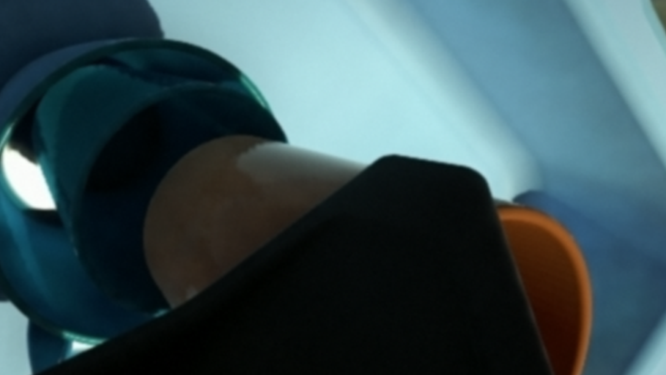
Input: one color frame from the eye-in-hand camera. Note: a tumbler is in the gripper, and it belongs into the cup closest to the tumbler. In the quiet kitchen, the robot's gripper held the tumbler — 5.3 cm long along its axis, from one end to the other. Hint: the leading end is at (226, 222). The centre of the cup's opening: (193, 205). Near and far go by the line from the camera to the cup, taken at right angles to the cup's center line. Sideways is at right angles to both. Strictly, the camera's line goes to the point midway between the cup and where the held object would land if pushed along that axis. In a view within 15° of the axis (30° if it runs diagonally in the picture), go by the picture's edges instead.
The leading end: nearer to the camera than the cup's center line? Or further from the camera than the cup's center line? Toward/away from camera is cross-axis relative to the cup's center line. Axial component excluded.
Further
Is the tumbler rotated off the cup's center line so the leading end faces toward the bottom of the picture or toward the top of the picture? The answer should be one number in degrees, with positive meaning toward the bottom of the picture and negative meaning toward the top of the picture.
1
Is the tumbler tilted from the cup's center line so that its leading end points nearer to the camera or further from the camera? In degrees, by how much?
Nearer, 1°
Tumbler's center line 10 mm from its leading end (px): (257, 244)
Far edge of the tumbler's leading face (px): (280, 265)
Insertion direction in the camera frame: [-0.47, -0.27, 0.84]
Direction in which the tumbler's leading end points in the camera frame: [-0.50, -0.26, 0.83]
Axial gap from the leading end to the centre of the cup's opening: 4 mm
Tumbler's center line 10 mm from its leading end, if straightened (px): (255, 244)
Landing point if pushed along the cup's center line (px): (215, 214)
